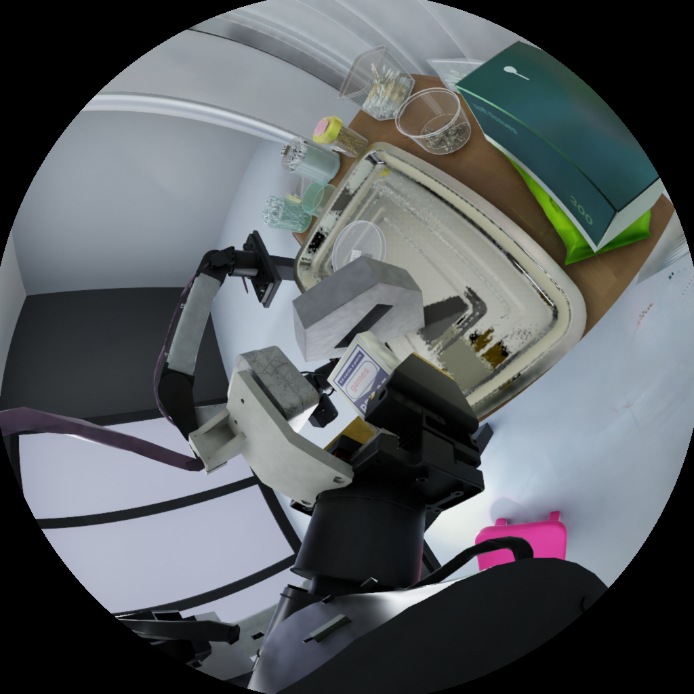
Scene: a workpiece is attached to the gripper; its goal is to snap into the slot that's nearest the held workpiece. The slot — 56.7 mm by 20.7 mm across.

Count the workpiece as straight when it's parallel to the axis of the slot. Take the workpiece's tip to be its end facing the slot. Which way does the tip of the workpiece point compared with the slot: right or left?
Left

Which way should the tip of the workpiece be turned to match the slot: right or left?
Right

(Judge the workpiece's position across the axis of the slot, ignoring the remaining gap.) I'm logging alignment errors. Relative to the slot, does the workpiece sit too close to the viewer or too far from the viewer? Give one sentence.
It sits too far from the viewer.

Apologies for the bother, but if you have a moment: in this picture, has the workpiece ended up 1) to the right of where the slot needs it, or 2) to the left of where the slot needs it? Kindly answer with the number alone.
2

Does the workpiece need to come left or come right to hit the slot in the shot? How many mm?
Right, 22 mm

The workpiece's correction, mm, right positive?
22 mm
